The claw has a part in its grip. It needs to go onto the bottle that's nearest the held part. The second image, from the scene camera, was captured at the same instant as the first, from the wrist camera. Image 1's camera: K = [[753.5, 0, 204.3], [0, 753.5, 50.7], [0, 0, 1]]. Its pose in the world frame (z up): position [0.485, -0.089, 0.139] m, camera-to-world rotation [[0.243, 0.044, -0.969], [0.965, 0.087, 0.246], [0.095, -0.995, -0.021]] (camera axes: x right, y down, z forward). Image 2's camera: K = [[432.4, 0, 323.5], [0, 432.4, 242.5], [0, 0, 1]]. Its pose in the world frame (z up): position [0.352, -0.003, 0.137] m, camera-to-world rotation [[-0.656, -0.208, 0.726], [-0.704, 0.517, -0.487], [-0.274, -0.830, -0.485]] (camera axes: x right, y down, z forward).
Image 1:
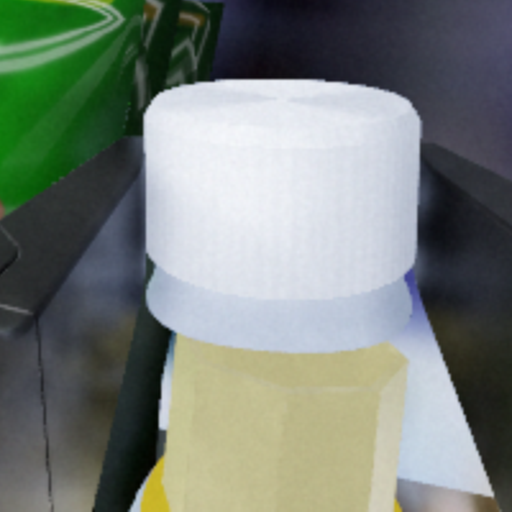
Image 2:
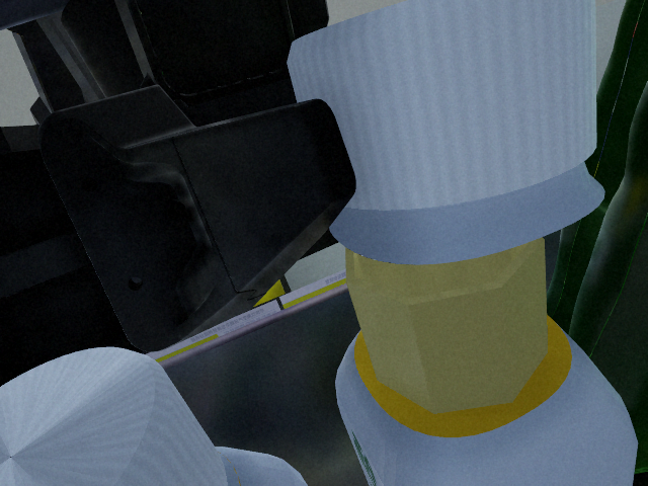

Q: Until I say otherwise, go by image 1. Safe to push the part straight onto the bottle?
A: No. Swing the part's rear end 4° right and 7° farther from the camera, pivoting on its lower end. Move the part 2 mm right and 2 mm closer to the camera. Then push it straight on.

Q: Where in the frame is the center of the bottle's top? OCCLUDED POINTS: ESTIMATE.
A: [290, 341]

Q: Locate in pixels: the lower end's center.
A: [277, 285]

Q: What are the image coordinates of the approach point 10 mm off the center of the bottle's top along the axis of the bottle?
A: [297, 268]

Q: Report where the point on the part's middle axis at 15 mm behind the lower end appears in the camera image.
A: [279, 180]

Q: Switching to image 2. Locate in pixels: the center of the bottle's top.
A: [434, 240]

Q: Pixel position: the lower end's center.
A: [450, 202]

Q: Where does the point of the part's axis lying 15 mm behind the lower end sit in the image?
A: [436, 99]

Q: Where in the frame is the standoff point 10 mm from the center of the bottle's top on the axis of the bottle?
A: [423, 183]

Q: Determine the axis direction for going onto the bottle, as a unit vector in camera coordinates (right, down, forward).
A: [0.27, 0.83, 0.49]

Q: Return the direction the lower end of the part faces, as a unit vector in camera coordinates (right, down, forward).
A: [0.24, 0.90, 0.37]

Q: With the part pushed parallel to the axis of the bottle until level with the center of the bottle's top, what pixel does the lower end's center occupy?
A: [456, 239]

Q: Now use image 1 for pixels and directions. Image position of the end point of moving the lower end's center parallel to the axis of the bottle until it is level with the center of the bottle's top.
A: [273, 331]

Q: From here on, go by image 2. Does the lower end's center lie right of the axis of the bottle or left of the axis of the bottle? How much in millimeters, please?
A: 3 mm right
